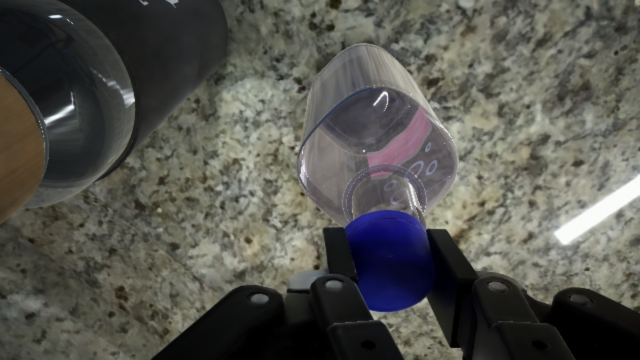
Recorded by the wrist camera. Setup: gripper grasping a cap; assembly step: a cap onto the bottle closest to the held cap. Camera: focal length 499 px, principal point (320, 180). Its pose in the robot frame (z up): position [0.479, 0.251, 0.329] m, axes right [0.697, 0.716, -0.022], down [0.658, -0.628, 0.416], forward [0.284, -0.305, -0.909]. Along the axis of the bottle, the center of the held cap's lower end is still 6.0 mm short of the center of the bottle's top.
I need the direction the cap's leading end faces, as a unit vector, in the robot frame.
[-0.22, 0.14, -0.97]

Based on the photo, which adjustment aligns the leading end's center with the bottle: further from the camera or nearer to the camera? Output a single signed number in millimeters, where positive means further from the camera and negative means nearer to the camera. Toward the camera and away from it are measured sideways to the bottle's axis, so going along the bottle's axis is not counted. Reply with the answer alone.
-0.4

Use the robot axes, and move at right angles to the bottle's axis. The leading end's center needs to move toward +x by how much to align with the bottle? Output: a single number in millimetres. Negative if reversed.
1.4

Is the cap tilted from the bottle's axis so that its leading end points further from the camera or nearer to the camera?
nearer

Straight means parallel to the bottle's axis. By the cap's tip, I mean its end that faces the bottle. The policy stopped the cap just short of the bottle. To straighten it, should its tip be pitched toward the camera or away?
Its tip should be pitched away from the camera.

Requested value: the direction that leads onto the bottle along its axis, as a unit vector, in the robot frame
[0.00, 0.00, -1.00]

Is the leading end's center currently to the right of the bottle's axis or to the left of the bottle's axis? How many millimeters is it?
left, 3.3 mm

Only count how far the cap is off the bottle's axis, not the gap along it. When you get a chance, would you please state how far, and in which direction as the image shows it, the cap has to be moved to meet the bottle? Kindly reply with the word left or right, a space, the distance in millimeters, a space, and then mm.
right 3.3 mm

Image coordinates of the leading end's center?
(382, 241)

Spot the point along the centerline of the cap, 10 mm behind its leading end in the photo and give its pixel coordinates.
(386, 264)

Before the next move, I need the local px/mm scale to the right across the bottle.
2.9

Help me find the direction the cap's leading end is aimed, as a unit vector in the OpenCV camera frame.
[-0.03, -0.63, 0.77]

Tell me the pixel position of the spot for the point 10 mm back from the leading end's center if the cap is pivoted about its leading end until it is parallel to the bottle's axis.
(385, 258)

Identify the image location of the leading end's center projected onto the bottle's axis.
(391, 239)

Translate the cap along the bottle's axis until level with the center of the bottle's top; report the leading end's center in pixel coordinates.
(380, 232)
